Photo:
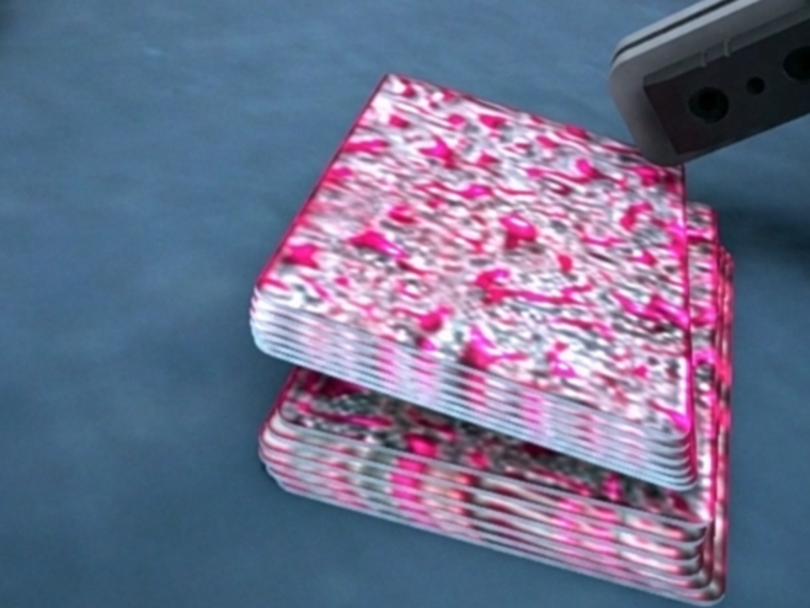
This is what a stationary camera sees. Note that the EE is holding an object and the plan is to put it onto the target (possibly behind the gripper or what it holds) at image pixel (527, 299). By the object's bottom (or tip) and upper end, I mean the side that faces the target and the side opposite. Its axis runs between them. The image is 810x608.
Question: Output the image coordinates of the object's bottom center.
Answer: (503, 255)
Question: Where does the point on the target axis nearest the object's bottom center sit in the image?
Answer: (534, 259)
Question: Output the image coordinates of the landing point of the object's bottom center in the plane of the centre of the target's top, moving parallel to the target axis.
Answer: (496, 294)
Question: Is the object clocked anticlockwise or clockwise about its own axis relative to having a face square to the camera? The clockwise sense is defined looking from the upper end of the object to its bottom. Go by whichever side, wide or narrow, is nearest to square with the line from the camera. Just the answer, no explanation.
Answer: Anticlockwise
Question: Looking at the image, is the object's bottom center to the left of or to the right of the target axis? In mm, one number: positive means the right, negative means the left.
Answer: -4.9
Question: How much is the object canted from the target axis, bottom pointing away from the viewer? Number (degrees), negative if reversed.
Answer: -2
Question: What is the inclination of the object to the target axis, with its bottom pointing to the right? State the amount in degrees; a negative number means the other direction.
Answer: -8
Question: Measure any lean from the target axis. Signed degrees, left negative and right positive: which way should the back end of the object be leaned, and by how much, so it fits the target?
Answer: -8°
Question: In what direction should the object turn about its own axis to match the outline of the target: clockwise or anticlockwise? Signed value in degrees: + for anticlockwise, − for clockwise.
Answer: -2
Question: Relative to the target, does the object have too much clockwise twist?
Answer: No.
